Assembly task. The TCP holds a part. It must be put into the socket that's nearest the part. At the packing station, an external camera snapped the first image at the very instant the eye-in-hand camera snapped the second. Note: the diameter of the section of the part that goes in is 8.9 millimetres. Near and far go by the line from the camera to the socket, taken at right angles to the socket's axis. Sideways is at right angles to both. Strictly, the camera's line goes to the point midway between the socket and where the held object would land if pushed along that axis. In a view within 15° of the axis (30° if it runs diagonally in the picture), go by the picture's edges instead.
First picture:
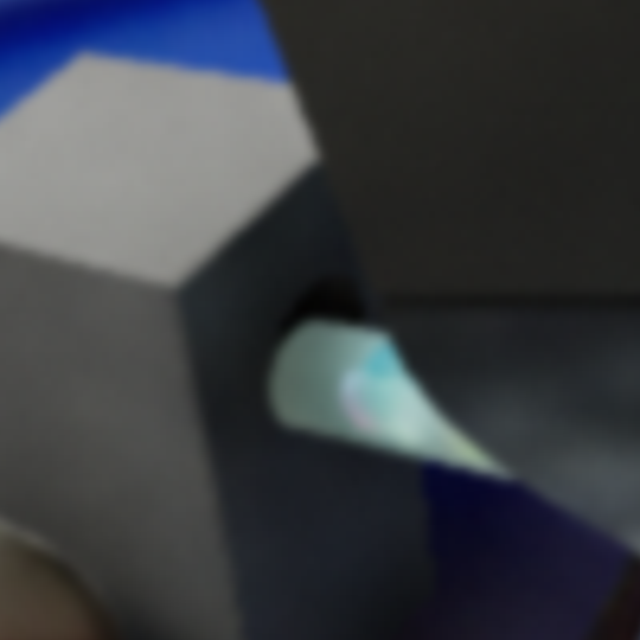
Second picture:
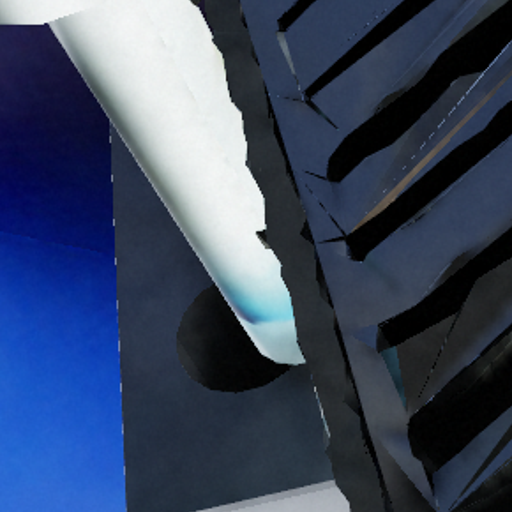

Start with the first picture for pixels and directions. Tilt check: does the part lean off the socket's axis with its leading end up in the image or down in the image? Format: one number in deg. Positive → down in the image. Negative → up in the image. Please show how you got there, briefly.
Leading end at [304, 373]
10 mm back along its center line: [417, 397]
If it were straight, that would be at [418, 406]
The difference has a component of 7.7 px up in the image
At about 12.99 px/mm, that's 7.7 / 12.99 = 0.6 mm
Its back end leans asin(0.6 / 10) = 3° that way, so its leading end points down in the image
So: 3
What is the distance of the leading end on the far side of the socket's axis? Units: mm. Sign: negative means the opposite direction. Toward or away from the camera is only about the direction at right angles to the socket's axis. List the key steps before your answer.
The first picture: leading end at [304, 373], socket at [319, 348]
The second picture: leading end at [297, 319], socket at [242, 329]
Let g be the gap along the axis, d the offset away from the first picture's camera, and s the offset downward in the first picture
s ≈ 2.3 mm
In the first picture it looks -0.5 mm out along the axis: 0.87 g + 0.49 d = -0.5
In the second picture it looks 4.7 mm across the axis (right is positive): -0.45 d + 0.89 s = 4.7
Solving: g = 2.7 mm, d = -5.9 mm
So: -5.9
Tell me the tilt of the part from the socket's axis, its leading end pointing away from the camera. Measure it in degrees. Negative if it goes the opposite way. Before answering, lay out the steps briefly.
If it were straight, the part would be seen about 61° from end-on
It's seen about 57° from end-on
Its back end leans 61 - 57 = 4° toward the camera, so its leading end points away from the camera
So: 4
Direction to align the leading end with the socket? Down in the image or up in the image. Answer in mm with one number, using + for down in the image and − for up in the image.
-2.3
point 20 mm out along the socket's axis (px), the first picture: [552, 411]
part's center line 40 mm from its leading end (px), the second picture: [137, 39]
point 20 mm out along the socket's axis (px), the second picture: [167, 201]
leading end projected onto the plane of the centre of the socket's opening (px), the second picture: [305, 335]
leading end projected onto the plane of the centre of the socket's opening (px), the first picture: [275, 365]
